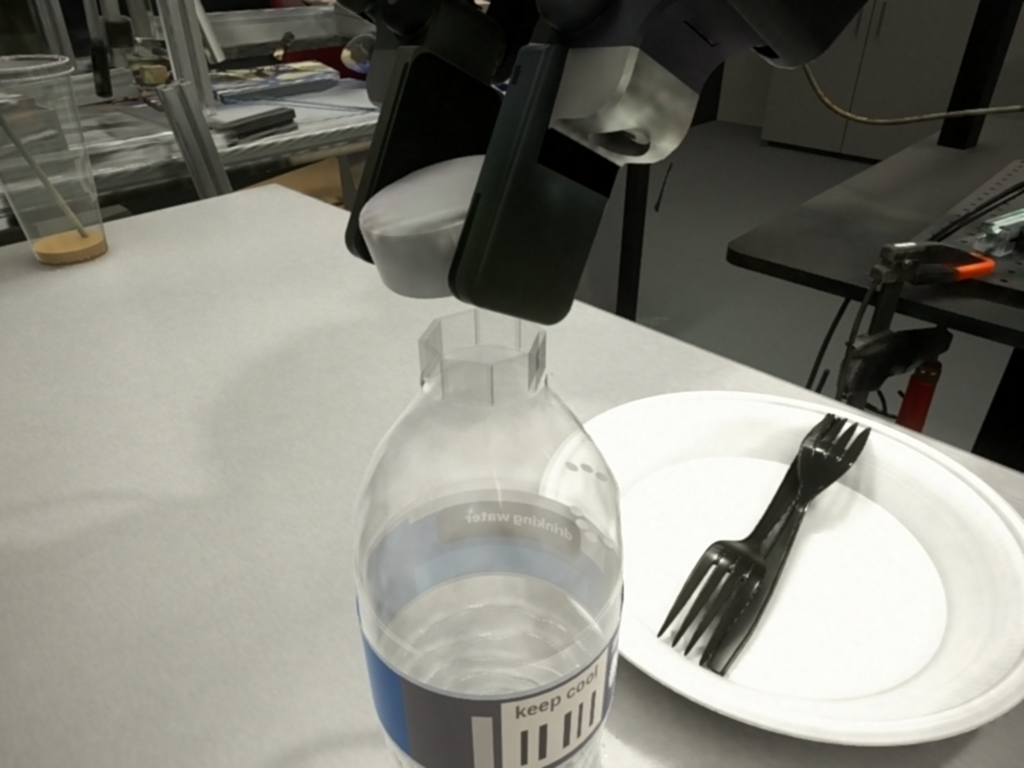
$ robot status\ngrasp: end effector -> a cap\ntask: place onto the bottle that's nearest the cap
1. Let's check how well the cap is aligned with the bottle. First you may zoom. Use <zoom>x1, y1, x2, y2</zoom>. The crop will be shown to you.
<zoom>290, 170, 580, 460</zoom>
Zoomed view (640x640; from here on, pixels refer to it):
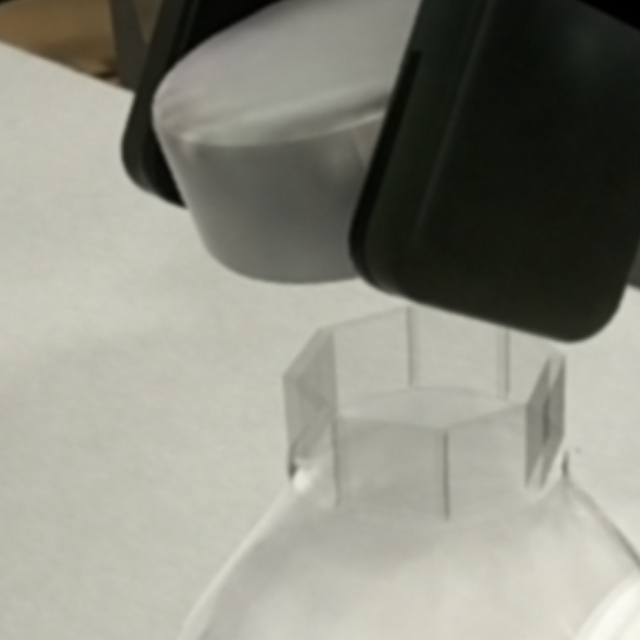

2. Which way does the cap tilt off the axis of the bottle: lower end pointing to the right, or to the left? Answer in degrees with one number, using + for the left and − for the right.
-14

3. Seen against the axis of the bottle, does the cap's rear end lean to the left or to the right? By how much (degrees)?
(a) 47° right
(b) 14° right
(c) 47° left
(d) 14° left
d

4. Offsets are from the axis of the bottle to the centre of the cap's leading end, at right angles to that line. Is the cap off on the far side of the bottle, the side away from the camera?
No

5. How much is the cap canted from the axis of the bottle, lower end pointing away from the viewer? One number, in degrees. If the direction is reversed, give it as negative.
+5

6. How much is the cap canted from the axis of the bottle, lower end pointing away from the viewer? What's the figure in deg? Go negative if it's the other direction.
+5

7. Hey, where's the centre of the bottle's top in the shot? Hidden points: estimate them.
[425, 365]

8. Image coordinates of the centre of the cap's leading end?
[382, 186]

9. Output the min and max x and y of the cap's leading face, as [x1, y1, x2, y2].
[202, 97, 565, 291]

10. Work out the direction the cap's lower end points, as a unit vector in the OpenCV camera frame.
[0.24, 0.77, 0.59]

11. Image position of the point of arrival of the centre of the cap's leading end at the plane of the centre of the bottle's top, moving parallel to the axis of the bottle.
[390, 377]

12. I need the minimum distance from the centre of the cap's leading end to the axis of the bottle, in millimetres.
3.5 mm
